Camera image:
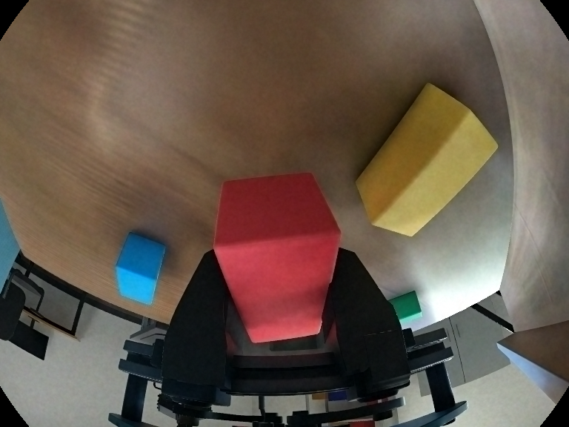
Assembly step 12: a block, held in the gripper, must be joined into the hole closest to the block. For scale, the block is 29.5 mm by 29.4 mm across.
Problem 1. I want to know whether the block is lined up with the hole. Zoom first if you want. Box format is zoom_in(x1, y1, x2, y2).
zoom_in(150, 160, 400, 410)
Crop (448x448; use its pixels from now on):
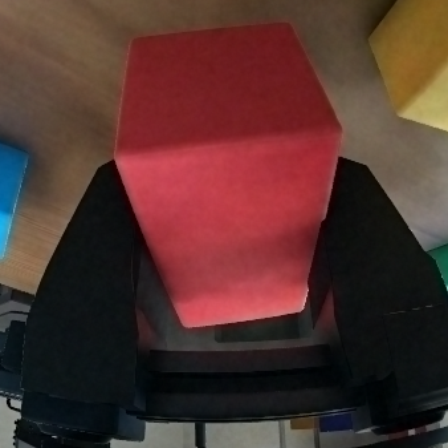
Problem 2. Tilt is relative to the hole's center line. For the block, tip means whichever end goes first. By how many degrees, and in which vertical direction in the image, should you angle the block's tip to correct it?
8.4° up
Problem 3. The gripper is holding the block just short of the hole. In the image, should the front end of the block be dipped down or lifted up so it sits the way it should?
up
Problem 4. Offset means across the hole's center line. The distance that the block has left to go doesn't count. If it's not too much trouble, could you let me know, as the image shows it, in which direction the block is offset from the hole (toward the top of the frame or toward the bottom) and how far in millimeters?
Toward the bottom of the frame, 0.7 mm
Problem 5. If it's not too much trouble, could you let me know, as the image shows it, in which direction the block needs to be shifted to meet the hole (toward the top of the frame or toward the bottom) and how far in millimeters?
Toward the top of the frame, 0.7 mm
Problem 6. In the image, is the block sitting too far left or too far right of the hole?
Left
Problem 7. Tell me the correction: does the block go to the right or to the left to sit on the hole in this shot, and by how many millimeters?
To the right, 7.3 millimeters
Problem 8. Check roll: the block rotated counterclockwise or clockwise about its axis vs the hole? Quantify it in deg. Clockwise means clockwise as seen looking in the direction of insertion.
Counterclockwise, 6.4°
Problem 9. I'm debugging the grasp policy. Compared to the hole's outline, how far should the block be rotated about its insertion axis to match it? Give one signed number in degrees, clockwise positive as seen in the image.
6.4°
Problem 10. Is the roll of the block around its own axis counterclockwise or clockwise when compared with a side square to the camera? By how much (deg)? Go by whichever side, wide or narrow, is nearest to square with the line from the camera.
Counterclockwise, 3.0°
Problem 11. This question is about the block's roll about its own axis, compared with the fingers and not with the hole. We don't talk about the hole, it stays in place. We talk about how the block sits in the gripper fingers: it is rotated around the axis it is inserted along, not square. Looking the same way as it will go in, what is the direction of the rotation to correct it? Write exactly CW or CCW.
CW
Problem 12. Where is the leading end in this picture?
(235, 270)
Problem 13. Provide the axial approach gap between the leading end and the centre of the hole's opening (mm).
28.0 mm
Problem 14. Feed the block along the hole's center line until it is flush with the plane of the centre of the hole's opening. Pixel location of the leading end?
(238, 297)
